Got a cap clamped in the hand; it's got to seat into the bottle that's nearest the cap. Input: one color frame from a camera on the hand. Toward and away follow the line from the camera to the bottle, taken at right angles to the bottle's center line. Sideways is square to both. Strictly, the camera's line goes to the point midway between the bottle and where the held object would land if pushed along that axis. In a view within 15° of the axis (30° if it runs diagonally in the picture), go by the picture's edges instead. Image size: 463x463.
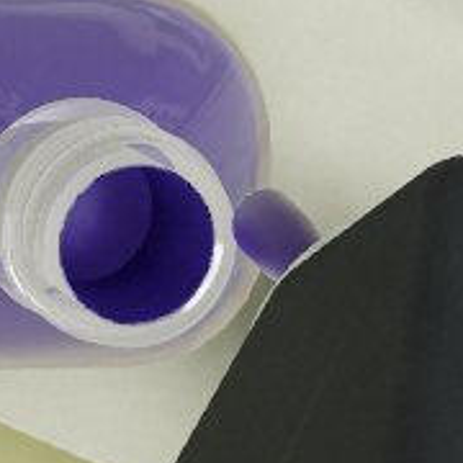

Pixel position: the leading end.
x=259, y=216
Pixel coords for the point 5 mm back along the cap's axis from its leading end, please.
x=283, y=241
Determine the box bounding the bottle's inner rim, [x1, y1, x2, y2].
[62, 167, 213, 322]
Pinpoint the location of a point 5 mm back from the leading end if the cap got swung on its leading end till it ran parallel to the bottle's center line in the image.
x=289, y=231
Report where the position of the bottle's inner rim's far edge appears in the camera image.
x=203, y=282
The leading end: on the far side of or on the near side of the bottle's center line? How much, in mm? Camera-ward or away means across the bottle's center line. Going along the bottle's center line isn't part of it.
Far side, 3 mm
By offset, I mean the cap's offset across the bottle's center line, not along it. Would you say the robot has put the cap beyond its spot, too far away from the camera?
Yes
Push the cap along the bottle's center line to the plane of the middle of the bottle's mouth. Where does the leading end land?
x=226, y=198
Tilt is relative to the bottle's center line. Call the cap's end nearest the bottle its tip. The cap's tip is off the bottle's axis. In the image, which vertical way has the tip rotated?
Up
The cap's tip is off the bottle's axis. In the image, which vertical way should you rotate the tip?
Down
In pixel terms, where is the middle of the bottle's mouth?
x=138, y=245
